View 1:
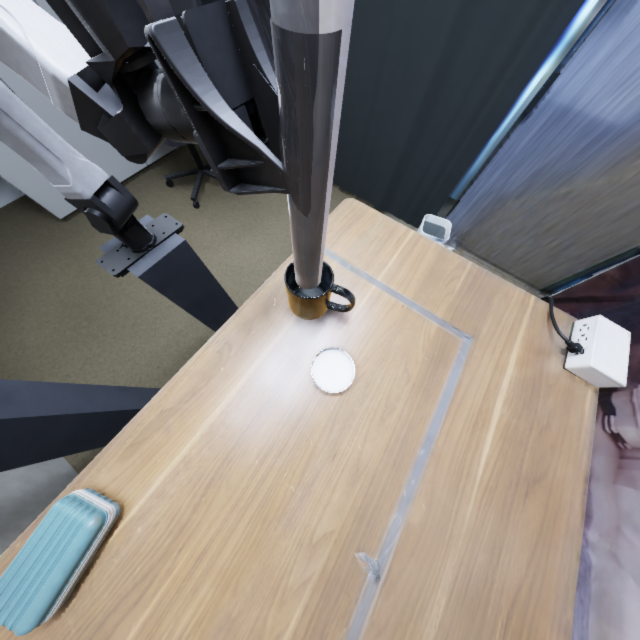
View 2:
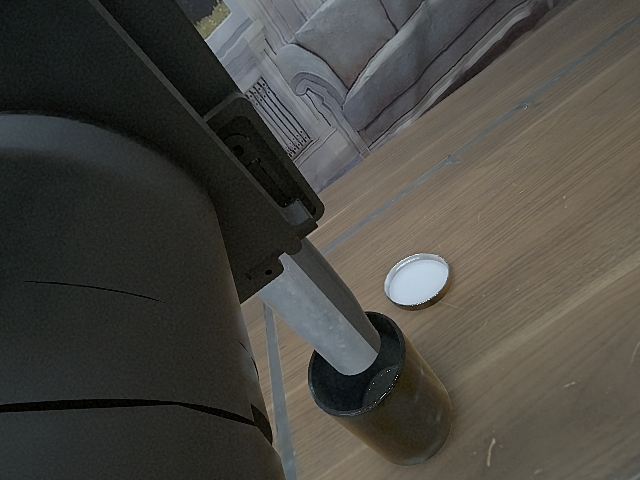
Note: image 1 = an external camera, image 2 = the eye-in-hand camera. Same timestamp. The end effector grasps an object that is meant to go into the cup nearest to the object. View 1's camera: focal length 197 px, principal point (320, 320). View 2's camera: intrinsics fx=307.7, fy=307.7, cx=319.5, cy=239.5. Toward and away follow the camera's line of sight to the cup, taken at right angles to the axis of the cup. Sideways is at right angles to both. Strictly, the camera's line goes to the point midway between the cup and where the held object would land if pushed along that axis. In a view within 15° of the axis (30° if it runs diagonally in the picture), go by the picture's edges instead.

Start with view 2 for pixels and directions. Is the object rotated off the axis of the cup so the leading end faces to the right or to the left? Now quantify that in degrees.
0 deg
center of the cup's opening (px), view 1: (309, 276)
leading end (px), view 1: (308, 278)
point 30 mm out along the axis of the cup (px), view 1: (309, 266)
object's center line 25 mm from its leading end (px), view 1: (308, 270)
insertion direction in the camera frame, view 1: [-0.06, 0.36, 0.93]
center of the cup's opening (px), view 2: (352, 357)
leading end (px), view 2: (356, 348)
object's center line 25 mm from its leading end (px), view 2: (340, 332)
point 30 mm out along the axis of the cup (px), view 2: (333, 337)
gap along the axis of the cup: 2.8 mm
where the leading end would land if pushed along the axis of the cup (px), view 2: (357, 350)
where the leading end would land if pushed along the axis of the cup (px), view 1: (308, 279)
